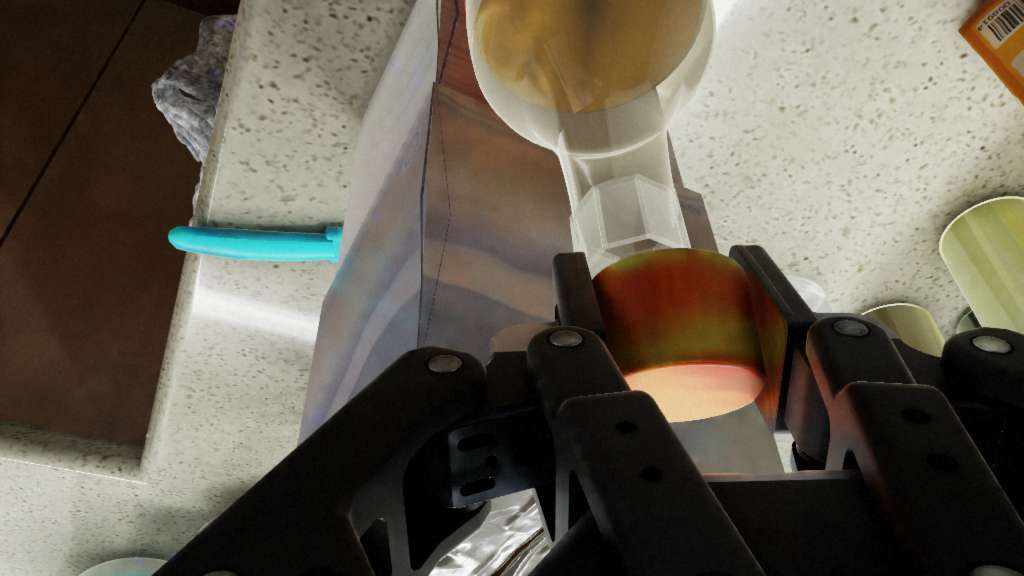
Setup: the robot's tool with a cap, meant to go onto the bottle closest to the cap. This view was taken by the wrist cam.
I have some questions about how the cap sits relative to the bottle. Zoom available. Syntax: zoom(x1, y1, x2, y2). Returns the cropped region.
zoom(470, 80, 850, 460)
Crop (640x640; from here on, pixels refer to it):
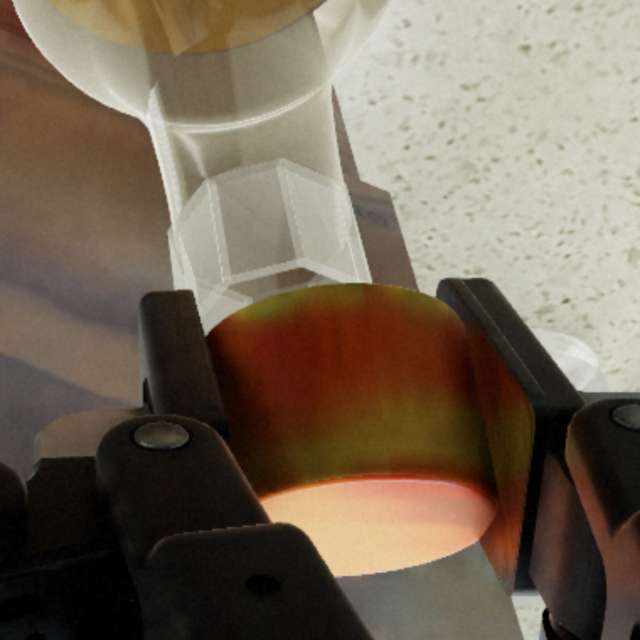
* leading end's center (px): (328, 346)
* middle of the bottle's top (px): (282, 334)
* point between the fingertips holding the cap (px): (310, 355)
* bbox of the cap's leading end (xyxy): [195, 278, 465, 403]
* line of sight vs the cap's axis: 63°
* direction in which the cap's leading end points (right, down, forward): [-0.03, -0.89, 0.46]
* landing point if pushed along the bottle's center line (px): (315, 289)
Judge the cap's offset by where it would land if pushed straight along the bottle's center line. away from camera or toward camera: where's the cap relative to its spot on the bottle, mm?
toward camera, 6.6 mm
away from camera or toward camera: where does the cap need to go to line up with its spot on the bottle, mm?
away from camera, 6.6 mm
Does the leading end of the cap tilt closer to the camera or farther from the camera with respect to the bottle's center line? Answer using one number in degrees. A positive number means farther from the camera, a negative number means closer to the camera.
-16
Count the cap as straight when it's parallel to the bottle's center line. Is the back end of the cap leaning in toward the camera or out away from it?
away
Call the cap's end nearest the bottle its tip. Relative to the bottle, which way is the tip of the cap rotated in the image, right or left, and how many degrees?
Right, 4 degrees
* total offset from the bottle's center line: 8.2 mm
